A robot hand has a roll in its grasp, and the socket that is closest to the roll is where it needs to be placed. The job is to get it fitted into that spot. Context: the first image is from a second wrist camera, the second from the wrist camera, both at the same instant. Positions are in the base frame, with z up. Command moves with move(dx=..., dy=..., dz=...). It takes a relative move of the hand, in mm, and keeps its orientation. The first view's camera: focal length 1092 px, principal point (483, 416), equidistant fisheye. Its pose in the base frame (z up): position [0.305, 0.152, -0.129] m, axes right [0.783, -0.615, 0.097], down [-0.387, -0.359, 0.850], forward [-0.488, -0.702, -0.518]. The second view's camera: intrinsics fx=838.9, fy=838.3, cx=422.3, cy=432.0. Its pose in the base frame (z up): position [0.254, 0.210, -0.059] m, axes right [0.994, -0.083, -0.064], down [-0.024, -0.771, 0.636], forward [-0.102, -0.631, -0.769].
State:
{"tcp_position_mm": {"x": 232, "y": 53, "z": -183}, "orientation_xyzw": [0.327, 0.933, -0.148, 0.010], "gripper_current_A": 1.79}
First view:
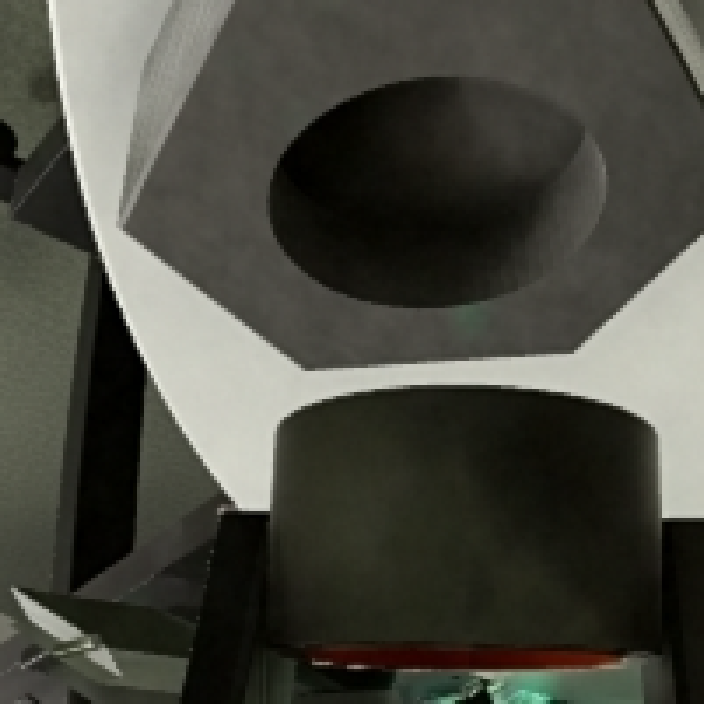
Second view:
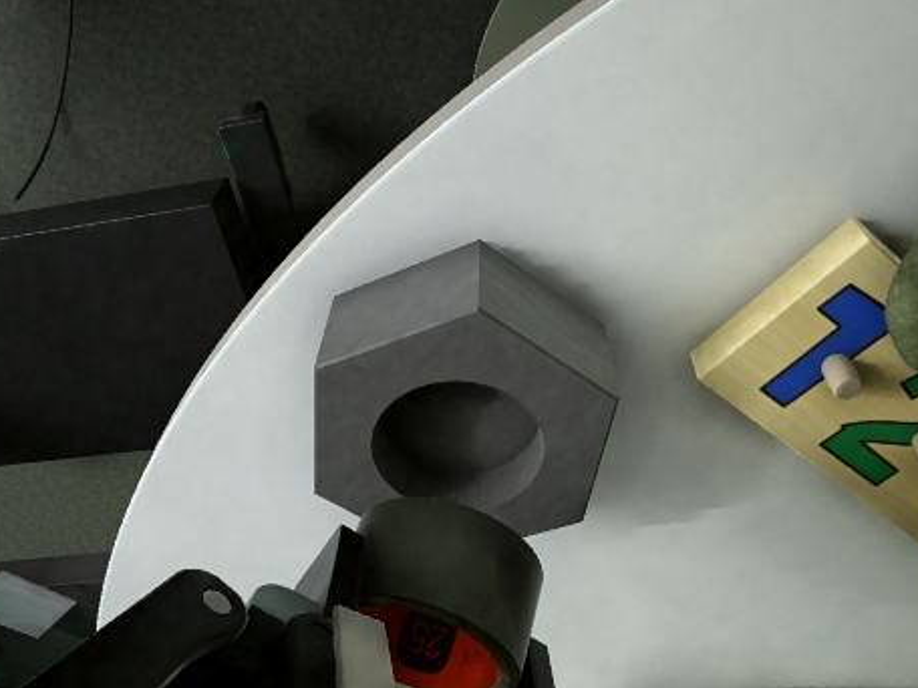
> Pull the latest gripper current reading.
1.79 A
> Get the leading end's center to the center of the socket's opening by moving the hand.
move(dx=1, dy=2, dz=-36)
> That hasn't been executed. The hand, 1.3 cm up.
move(dx=0, dy=0, dz=13)
